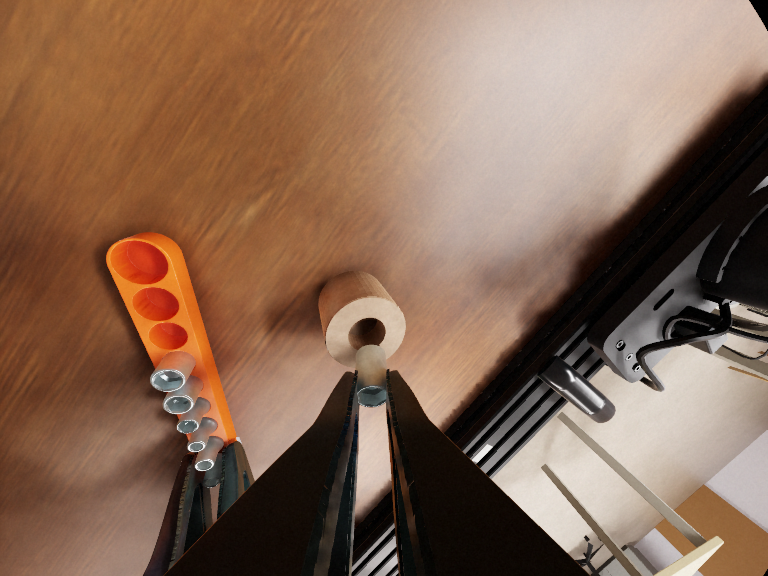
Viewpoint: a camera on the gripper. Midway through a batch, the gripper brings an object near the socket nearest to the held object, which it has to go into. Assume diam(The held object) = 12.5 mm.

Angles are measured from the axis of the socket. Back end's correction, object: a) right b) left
a
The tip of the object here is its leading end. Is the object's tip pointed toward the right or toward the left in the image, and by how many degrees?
Toward the right, 14.6°
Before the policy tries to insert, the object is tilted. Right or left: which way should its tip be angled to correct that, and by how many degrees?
Left, 14.6 degrees
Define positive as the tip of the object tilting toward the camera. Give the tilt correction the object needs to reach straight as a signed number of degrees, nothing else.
-2.9
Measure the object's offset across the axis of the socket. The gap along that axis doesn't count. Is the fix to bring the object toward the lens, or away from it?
Toward the lens, 7.7 mm.
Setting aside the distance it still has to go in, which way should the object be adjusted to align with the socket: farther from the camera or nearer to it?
Nearer
